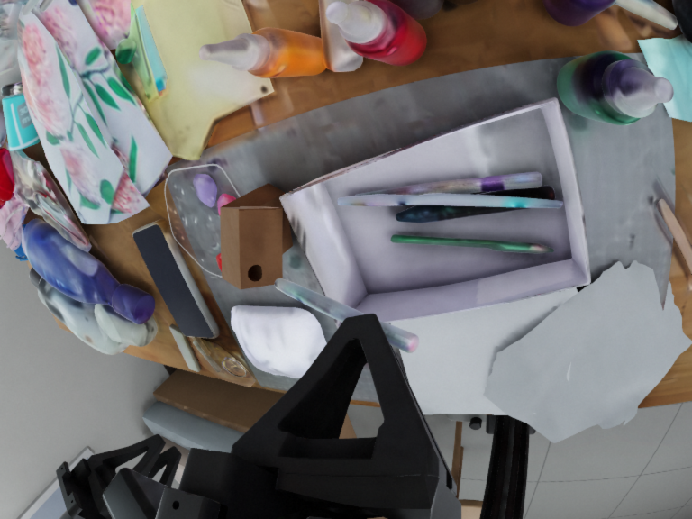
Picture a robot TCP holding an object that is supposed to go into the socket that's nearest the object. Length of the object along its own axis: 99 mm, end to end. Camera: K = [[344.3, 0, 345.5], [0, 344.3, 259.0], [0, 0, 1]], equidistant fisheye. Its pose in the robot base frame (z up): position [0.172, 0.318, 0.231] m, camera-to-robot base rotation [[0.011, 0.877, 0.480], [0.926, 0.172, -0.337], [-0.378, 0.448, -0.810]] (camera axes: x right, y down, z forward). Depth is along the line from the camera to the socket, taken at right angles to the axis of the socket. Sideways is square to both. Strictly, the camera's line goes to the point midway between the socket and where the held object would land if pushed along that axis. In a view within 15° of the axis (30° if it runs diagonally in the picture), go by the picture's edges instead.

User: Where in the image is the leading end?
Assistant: [277, 282]
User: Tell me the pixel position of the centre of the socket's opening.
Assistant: [255, 273]
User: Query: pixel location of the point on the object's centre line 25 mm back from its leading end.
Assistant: [303, 294]
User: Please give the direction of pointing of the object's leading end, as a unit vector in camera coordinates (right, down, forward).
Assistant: [-0.69, -0.21, 0.69]
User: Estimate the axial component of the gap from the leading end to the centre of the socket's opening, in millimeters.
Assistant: 24.7
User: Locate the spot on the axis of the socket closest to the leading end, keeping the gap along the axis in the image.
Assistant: [273, 281]
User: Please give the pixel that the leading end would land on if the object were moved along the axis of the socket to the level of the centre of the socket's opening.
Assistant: [259, 274]
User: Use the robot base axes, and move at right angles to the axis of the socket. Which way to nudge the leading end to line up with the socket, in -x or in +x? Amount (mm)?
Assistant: 1.8 mm -x
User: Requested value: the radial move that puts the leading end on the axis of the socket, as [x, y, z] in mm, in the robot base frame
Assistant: [-1.8, -1.5, 2.1]
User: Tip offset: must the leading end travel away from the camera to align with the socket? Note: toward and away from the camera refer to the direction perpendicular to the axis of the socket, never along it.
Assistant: no
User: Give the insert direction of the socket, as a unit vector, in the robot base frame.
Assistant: [0.21, -0.87, -0.44]
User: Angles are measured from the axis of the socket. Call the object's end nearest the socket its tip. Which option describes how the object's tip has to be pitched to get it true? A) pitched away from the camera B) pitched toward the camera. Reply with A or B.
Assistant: A
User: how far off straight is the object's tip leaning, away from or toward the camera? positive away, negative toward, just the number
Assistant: -5°
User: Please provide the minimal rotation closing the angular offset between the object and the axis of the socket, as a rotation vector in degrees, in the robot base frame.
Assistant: [3, -1, 4]
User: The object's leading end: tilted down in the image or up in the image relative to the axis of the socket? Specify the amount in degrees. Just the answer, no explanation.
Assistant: 1° up
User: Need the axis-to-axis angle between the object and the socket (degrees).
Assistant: 5
